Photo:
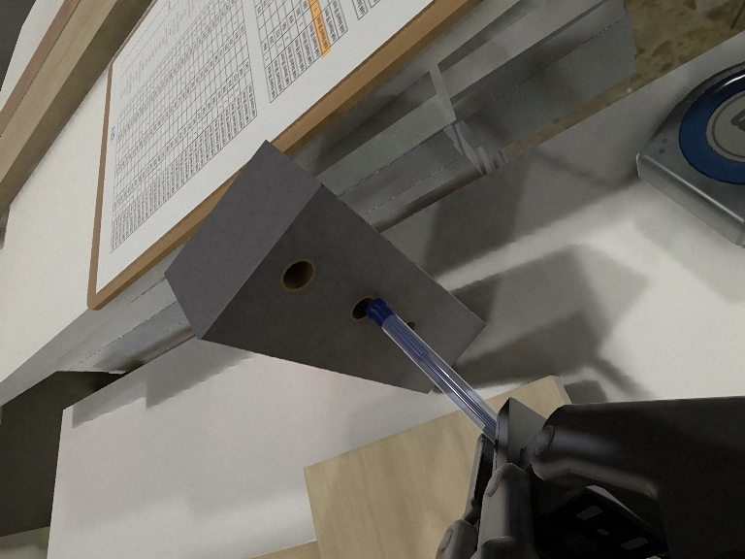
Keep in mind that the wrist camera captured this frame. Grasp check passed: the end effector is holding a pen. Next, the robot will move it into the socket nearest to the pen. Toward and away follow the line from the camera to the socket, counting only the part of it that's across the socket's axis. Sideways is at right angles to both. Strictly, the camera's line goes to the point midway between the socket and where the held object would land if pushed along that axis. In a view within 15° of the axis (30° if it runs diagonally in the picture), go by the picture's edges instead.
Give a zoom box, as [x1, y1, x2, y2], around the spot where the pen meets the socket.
[330, 250, 440, 360]
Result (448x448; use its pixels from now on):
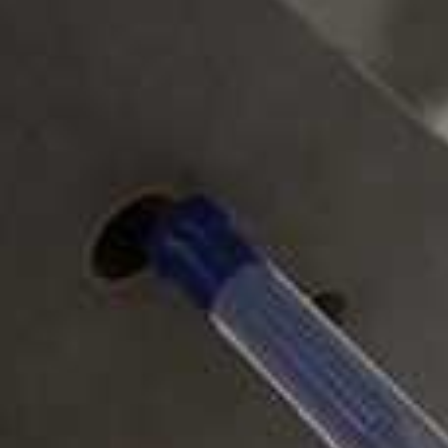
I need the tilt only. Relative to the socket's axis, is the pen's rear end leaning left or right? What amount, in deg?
0°
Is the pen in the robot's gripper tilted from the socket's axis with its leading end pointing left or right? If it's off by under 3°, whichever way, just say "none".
none
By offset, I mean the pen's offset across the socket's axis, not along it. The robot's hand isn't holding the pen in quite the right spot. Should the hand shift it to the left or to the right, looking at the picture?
It should shift it to the left.
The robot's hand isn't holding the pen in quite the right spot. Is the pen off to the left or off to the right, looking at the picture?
It's off to the right.
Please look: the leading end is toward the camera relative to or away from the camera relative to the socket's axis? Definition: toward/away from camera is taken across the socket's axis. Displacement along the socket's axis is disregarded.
Away
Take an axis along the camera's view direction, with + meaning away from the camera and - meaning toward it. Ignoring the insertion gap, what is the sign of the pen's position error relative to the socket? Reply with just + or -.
+
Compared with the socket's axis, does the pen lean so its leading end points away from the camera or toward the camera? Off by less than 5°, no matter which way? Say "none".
none
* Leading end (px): (181, 231)
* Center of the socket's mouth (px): (136, 237)
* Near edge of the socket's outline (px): (113, 215)
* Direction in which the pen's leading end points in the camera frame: [-0.58, -0.55, 0.60]
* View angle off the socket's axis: 56°
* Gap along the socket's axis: 1.2 mm
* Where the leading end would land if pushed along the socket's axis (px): (174, 224)
